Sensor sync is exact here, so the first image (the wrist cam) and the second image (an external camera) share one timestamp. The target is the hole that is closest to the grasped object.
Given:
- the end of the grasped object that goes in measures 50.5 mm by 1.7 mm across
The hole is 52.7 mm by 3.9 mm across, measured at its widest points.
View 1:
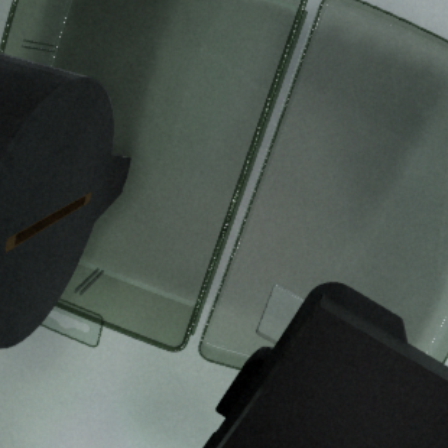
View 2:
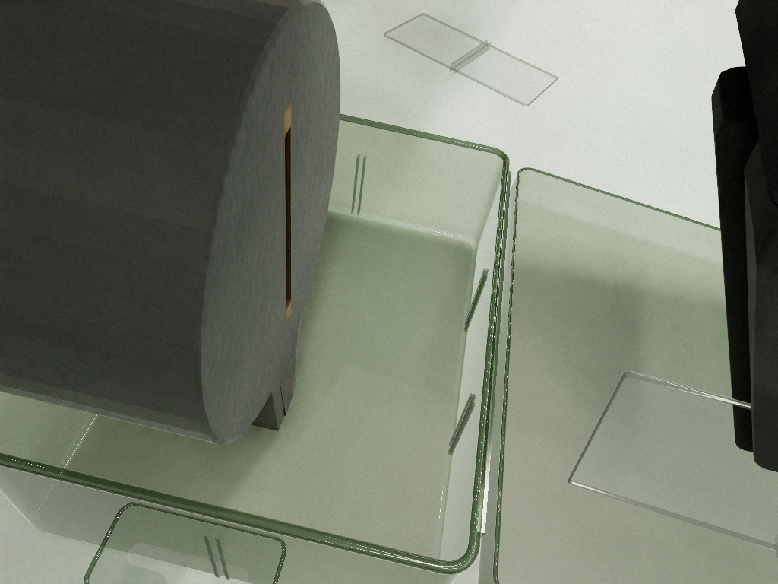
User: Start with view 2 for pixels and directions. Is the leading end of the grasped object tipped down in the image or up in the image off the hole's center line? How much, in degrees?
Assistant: Up, 2°
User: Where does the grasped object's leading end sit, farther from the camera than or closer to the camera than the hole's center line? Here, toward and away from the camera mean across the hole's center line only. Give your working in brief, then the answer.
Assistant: View 2: leading end at [592, 434], hole at [288, 231]
View 1: leading end at [266, 304], hole at [54, 217]
Let g be the gap along the axis, d the offset away from view 2's camera, and s the offset downward in view 2
s ≈ 30.3 mm
In view 2 it looks 80.2 mm out along the axis: 0.98 g + 0.22 d - 0.03 s = 80.2
In view 1 it looks 3.7 mm across the axis (down is positive): -0.89 d + 0.45 s = 3.7
Solving: g = 80.3 mm, d = 11.2 mm
Final answer: Farther
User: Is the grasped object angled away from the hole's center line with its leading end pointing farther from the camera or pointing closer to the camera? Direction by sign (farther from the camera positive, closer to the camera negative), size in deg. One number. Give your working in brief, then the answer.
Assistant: Leading end at [592, 434]
30 mm back along its center line: [725, 473]
If it were straight, that would be at [715, 463]
The difference has a component of 14.0 px closer to the camera
At about 2.59 px/mm, that's 14.0 / 2.59 = 5.4 mm
Its tail end leans asin(5.4 / 30) = 10° that way, so its leading end points farther from the camera
Final answer: 10
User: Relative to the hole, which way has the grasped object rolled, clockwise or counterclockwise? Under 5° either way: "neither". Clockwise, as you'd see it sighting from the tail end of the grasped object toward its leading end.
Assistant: neither
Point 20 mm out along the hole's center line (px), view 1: [106, 237]
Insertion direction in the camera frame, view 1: [-0.94, -0.34, 0.01]
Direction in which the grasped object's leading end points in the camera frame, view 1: [-0.87, -0.49, 0.07]
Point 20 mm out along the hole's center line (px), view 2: [373, 250]
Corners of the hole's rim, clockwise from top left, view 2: [290, 126], [290, 299], [286, 310], [284, 137]
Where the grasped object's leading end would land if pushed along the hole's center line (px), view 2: [268, 358]
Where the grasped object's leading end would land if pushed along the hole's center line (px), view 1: [78, 236]
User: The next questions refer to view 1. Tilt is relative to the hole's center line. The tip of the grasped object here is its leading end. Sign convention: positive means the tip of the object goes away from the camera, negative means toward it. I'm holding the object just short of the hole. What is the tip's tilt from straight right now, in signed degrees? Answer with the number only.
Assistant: 3
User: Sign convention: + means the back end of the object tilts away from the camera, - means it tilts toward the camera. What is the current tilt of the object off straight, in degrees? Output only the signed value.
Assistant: -3
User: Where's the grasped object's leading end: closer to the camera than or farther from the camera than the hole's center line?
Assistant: Farther
